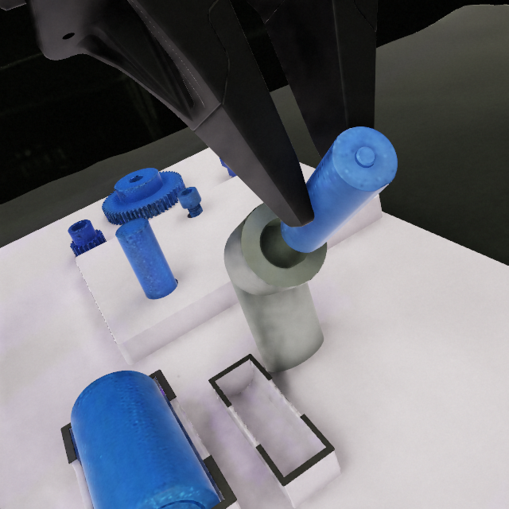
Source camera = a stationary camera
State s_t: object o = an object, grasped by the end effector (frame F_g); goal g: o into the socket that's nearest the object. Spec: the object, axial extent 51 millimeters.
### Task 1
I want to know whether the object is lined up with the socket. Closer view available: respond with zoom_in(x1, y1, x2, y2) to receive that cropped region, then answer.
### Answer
zoom_in(200, 110, 410, 320)
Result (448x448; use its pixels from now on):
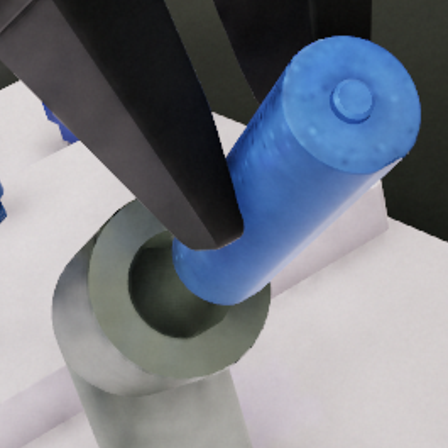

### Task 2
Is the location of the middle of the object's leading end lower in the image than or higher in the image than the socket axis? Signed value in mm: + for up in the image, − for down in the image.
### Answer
3

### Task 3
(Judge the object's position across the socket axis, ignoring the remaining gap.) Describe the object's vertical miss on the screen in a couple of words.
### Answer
Too far up

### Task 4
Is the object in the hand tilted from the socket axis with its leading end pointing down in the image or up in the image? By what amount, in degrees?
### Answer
5° down

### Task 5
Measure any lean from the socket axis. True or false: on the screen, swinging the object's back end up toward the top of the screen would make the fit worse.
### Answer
True
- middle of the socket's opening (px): [181, 283]
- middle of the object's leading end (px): [221, 255]
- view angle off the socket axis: 20°
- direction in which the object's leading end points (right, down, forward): [-0.17, 0.25, 0.95]

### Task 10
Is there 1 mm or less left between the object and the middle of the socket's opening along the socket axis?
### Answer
no
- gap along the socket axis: 4 mm
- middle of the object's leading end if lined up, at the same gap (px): [189, 277]
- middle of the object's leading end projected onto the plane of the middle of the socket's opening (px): [212, 261]
